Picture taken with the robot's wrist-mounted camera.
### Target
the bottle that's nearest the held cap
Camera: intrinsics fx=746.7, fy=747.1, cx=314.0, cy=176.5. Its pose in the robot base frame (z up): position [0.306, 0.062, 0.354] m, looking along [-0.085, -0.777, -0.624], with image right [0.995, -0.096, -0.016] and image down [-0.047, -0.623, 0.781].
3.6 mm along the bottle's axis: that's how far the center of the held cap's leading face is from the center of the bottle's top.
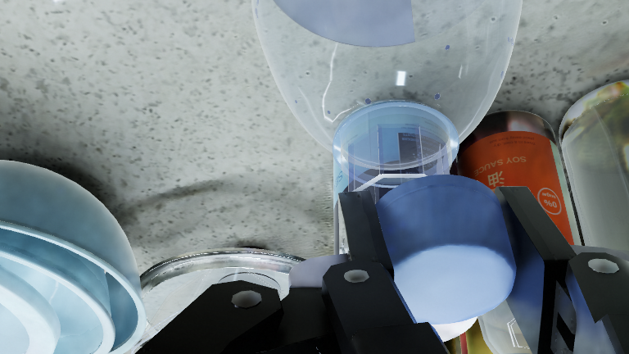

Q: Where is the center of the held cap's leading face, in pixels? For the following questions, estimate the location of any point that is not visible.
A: [434, 220]

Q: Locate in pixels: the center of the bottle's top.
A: [399, 205]

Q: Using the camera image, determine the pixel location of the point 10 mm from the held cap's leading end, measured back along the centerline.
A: [440, 255]

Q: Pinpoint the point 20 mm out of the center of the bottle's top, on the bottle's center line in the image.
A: [404, 281]

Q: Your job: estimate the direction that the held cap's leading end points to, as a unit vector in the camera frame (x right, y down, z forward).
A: [-0.03, -0.71, 0.70]

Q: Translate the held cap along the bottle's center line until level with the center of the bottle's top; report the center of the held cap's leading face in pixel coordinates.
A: [432, 207]

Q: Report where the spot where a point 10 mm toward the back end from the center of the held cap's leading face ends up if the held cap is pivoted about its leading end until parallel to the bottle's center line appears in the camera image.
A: [438, 258]

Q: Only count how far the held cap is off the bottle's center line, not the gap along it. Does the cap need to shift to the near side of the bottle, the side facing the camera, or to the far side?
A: near

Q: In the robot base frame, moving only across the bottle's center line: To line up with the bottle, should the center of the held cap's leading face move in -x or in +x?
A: -x

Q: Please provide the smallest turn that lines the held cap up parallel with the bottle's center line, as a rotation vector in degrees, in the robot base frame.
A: [6, -3, 0]

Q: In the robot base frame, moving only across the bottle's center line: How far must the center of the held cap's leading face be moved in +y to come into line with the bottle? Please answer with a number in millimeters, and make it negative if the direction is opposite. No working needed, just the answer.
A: 1.4

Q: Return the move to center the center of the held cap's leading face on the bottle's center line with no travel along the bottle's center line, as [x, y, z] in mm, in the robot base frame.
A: [-7.7, 1.4, 0.0]

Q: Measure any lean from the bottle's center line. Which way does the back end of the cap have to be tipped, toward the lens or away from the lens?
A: Away from the lens

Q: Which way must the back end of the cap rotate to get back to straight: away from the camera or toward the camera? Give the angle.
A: Away from the camera, 5°

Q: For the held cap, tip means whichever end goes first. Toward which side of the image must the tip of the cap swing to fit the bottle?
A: Right

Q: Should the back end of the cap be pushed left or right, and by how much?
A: Left, 4°
